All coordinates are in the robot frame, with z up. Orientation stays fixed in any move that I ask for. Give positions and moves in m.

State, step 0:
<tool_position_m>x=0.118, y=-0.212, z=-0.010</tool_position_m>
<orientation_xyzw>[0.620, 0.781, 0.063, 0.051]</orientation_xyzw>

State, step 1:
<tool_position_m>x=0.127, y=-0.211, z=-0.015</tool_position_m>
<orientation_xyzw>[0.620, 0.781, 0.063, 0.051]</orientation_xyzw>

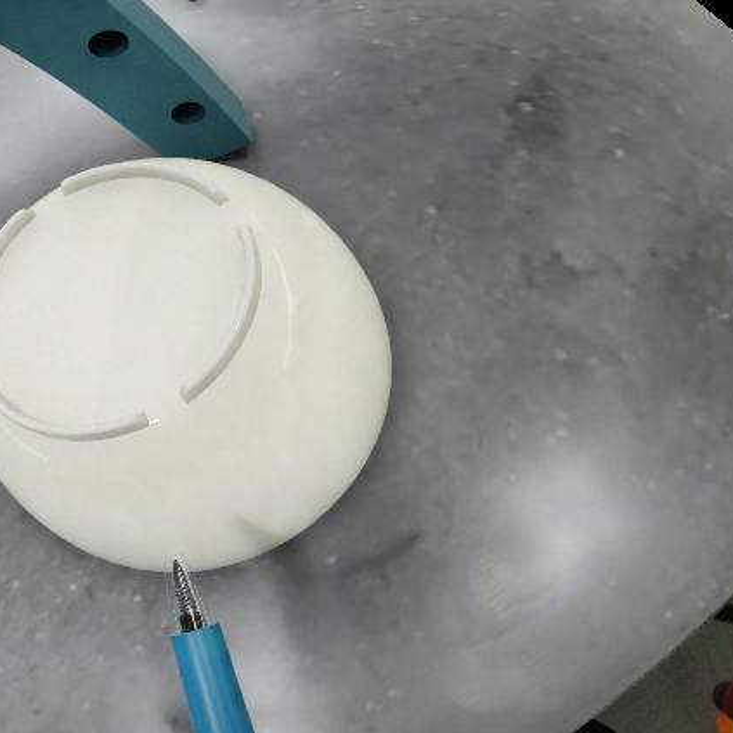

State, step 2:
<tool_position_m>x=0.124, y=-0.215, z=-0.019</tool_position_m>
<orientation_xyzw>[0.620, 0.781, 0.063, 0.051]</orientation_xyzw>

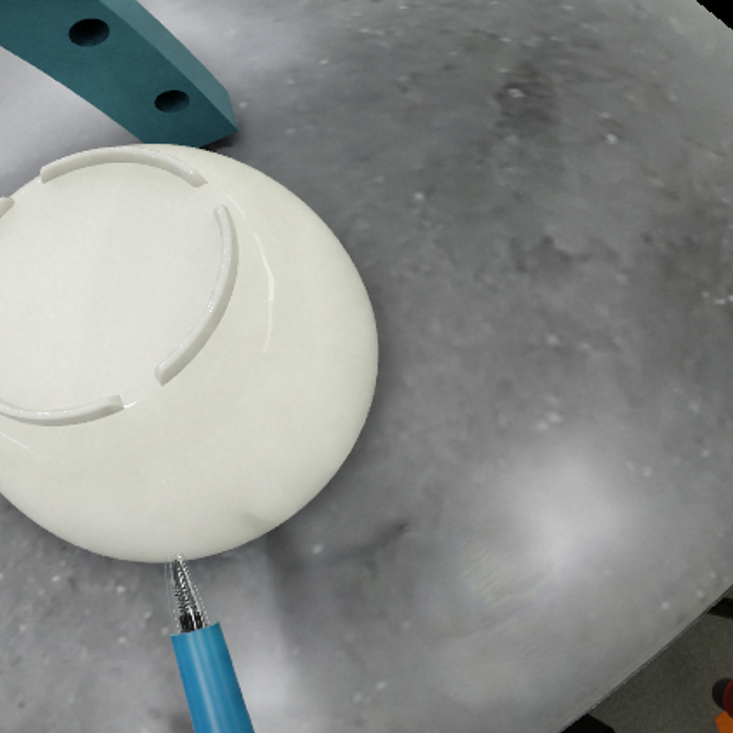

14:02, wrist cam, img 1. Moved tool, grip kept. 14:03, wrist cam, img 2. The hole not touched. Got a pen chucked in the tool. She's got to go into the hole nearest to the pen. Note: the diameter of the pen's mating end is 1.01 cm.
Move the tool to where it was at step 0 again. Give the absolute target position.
x=0.118, y=-0.212, z=-0.010
